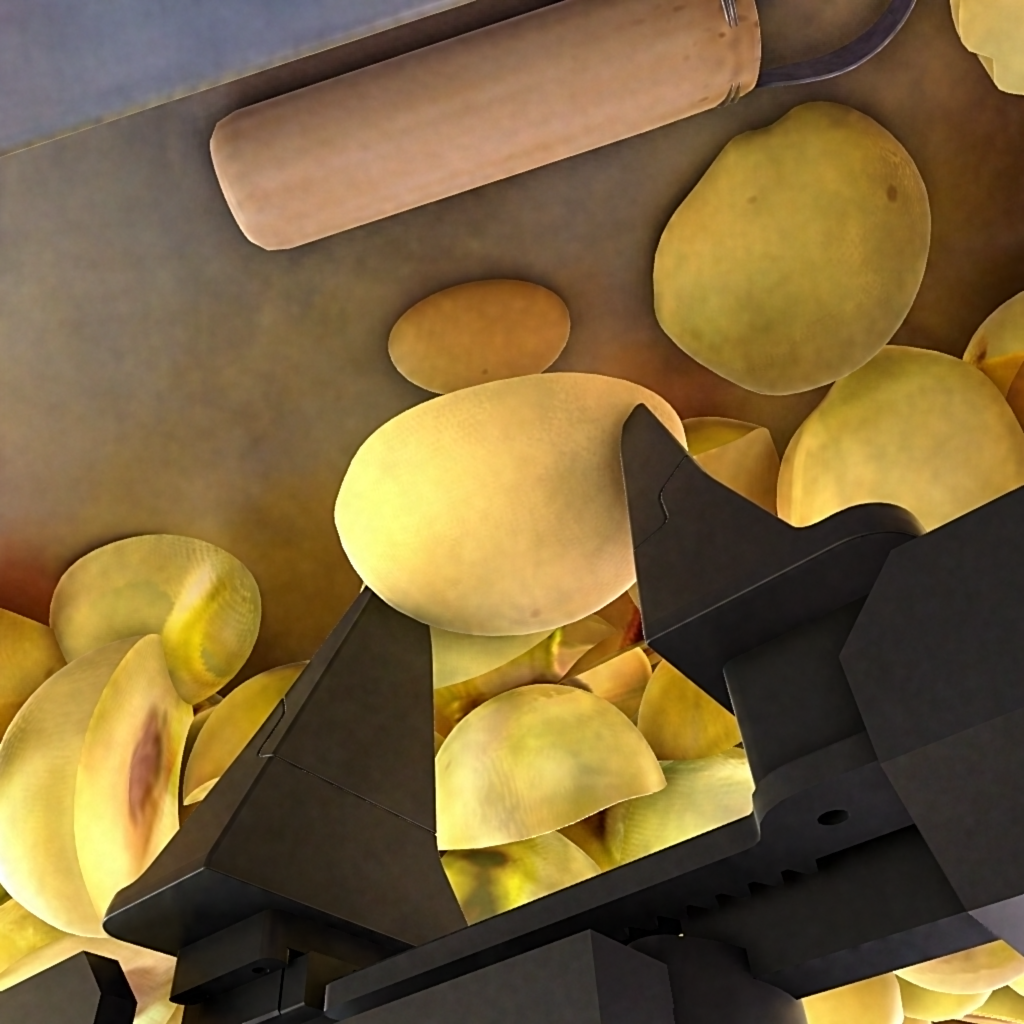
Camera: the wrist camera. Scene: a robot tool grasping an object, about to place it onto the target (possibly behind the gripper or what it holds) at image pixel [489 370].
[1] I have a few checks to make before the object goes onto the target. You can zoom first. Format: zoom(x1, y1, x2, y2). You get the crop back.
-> zoom(250, 170, 770, 690)
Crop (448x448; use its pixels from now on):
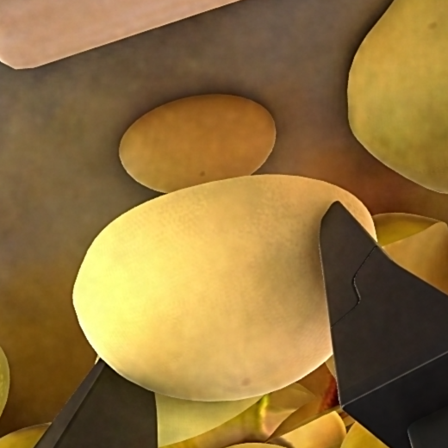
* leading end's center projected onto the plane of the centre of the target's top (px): [199, 181]
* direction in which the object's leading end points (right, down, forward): [-0.22, -0.78, 0.58]
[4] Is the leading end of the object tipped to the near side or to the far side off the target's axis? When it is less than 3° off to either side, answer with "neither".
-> near side
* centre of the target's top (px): [206, 173]
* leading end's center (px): [225, 271]
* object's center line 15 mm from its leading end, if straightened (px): [239, 320]
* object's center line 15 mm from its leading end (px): [240, 324]
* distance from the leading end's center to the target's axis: 3.1 mm
